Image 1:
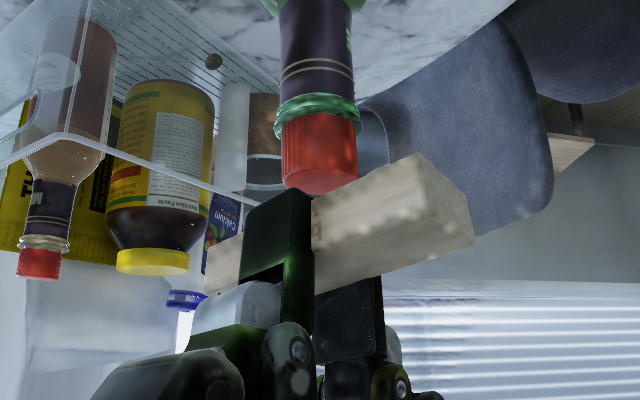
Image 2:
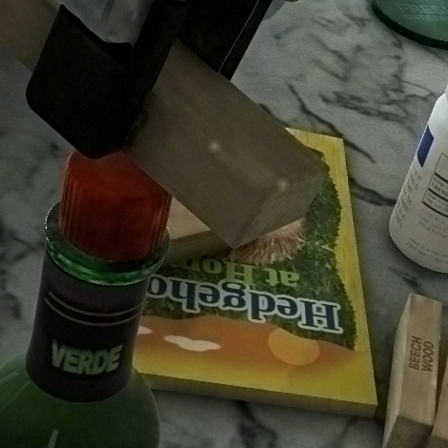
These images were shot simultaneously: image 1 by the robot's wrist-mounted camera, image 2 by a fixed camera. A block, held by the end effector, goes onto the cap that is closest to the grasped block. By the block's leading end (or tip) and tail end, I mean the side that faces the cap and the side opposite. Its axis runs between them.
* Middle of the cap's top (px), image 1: x=319, y=183
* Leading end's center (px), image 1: x=321, y=221
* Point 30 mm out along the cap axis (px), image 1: x=322, y=285
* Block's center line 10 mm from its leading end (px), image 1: x=322, y=253
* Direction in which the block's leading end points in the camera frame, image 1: [-0.02, -0.85, 0.52]
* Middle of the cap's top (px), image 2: x=122, y=166
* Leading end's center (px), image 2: x=133, y=121
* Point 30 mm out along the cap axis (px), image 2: x=147, y=45
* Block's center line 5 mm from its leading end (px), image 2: x=143, y=102
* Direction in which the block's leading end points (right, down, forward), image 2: [-0.49, 0.74, 0.46]
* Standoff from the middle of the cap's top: 11.9 mm
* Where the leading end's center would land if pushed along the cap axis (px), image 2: x=124, y=167
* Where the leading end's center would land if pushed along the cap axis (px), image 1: x=320, y=182
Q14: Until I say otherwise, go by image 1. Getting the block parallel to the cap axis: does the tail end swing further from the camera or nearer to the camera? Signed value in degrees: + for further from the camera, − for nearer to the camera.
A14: 13
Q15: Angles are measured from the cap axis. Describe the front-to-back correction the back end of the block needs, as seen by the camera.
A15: Leaning away from the camera
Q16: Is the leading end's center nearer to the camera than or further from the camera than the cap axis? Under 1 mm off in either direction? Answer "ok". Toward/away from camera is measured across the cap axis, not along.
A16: ok
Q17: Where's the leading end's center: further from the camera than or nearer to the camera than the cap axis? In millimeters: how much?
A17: 0.4 mm nearer
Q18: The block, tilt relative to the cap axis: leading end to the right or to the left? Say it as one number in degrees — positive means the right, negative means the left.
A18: 0
